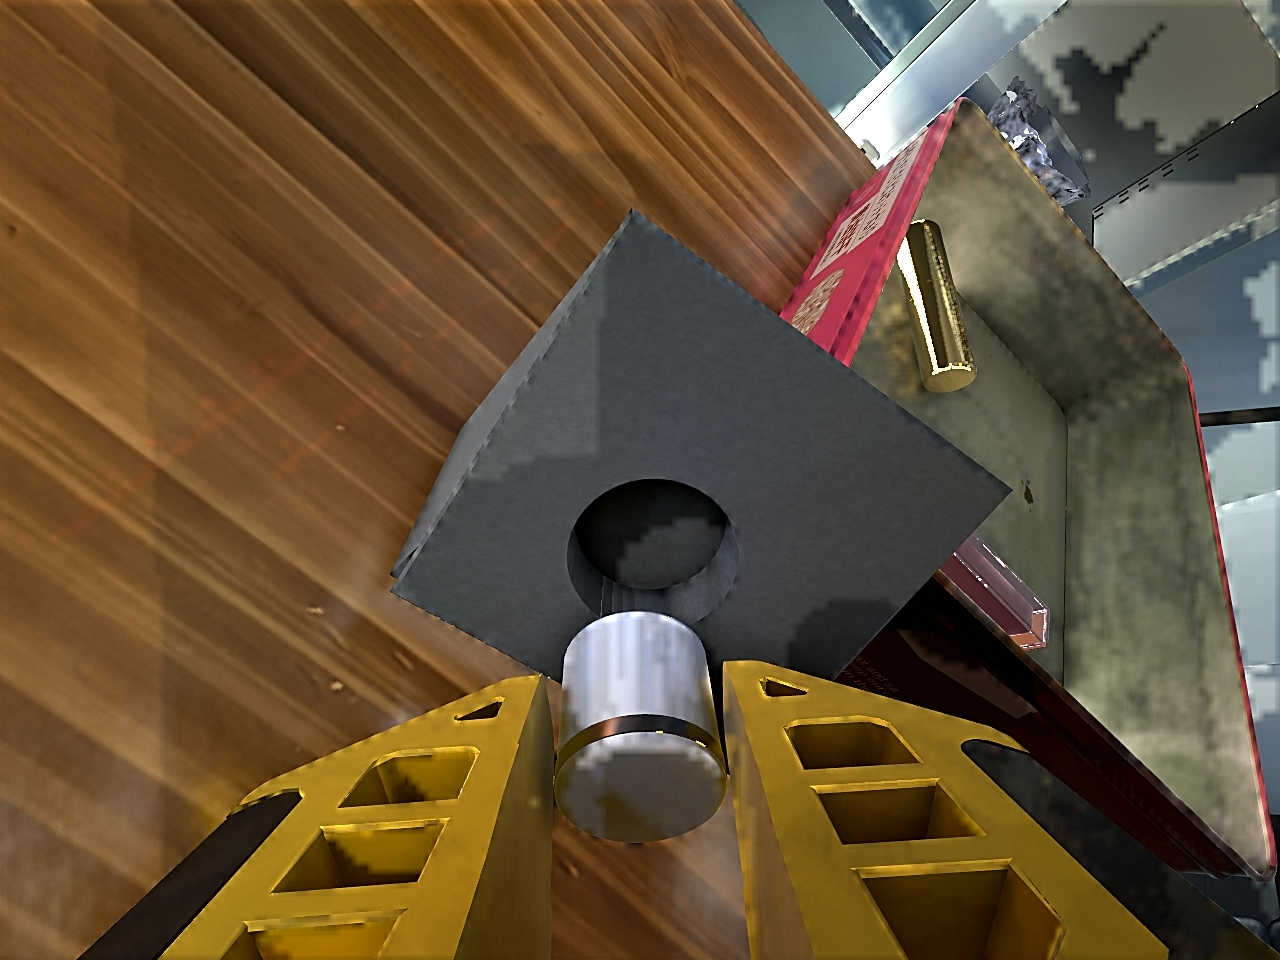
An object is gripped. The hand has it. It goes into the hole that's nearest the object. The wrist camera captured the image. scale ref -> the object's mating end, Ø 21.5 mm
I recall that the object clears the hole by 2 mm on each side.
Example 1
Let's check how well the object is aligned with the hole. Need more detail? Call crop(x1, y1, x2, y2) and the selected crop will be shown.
crop(370, 430, 880, 940)
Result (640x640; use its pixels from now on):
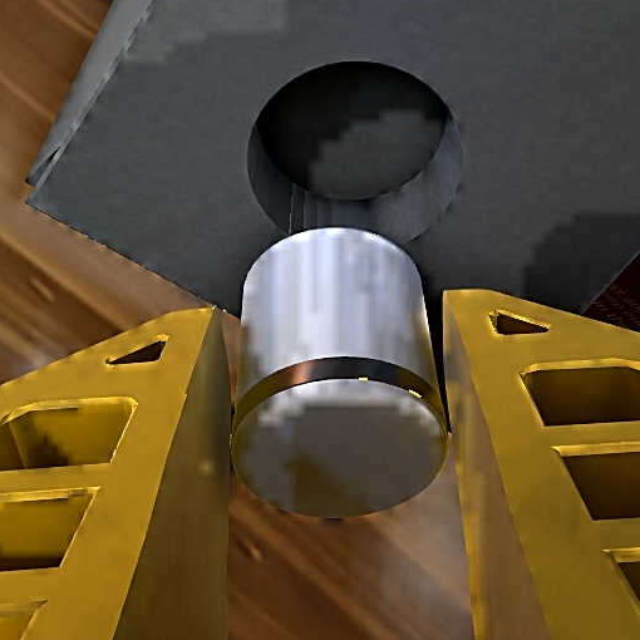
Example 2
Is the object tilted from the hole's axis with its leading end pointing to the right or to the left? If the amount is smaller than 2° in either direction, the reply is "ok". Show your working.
Leading end at [332, 289]
20 mm back along its center line: [339, 441]
If it were straight, that would be at [334, 412]
The difference has a component of 3.9 px to the right
At about 9.99 px/mm, that's 3.9 / 9.99 = 0.4 mm
Its tail end leans asin(0.4 / 20) = 1° that way, so its leading end points to the left
Final answer: ok
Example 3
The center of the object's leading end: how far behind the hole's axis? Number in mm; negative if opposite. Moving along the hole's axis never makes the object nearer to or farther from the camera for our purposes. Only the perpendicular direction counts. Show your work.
Leading end at [332, 289], hole at [355, 162]
Gap along the axis ≈ 2.7 mm
Pushed straight in, it lands at [332, 276]
Its miss has a component of 113.2 px away from the viewer
Scale that way ≈ 7.15 px/mm
Offset = 113.2 / 7.15 = 15.8 mm
Final answer: 15.8
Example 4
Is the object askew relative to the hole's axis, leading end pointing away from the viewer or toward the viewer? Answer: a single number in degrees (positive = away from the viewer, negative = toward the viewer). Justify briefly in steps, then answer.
Leading end at [332, 289]
20 mm back along its center line: [339, 441]
If it were straight, that would be at [334, 412]
The difference has a component of 32.0 px away from the viewer
At about 7.81 px/mm, that's 32.0 / 7.81 = 4.1 mm
Its tail end leans asin(4.1 / 20) = 12° that way, so its leading end points toward the viewer
Final answer: -12
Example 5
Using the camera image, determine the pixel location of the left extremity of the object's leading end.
[243, 294]
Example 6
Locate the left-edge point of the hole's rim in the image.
[247, 166]
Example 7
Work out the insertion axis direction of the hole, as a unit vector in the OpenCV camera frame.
[-0.02, -0.35, 0.94]
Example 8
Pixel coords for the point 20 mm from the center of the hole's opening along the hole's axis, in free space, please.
[362, 259]
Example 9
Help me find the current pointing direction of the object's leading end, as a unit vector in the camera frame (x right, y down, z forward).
[-0.04, -0.53, 0.84]
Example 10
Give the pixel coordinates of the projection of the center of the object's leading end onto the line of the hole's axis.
[355, 173]
